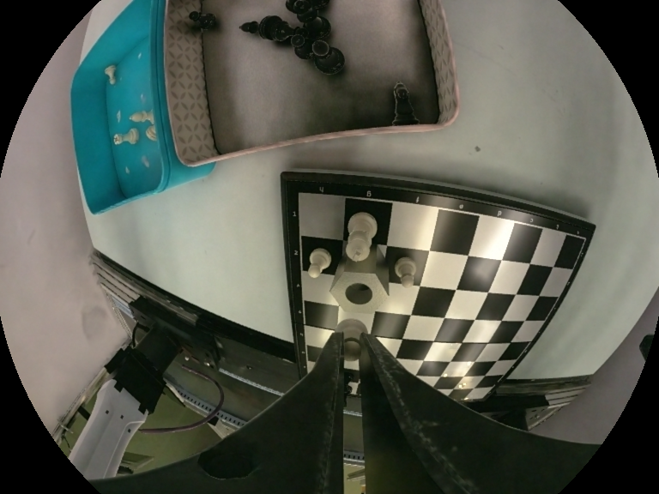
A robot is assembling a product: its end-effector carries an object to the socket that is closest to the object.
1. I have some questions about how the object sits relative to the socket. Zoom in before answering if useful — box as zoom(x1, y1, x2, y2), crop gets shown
zoom(280, 270, 440, 430)
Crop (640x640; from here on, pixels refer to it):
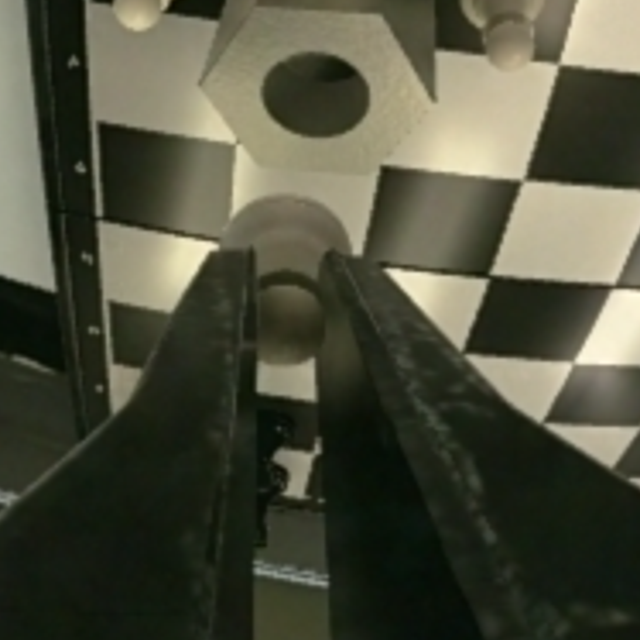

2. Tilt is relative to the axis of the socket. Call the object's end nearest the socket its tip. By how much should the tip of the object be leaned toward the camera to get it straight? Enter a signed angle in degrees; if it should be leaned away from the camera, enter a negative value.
28°

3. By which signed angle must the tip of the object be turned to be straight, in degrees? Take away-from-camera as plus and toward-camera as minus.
-28°

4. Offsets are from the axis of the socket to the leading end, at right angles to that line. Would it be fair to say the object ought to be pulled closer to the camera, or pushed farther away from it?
pushed

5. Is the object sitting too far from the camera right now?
No

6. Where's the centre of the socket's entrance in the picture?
(315, 96)

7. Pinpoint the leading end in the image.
(284, 254)

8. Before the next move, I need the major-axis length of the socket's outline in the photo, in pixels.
110

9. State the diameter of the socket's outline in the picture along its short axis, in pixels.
86

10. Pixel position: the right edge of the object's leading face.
(350, 263)

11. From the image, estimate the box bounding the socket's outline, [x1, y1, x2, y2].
[261, 51, 370, 138]

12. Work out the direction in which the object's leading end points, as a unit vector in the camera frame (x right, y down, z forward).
[0.09, 0.00, 1.00]

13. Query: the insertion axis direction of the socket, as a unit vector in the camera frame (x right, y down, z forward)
[0.20, -0.45, 0.87]

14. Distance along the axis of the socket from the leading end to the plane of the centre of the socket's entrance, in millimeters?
37 mm

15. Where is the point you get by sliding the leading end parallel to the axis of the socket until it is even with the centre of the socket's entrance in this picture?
(316, 71)

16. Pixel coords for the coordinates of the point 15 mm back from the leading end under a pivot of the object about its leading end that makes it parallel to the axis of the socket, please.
(265, 354)
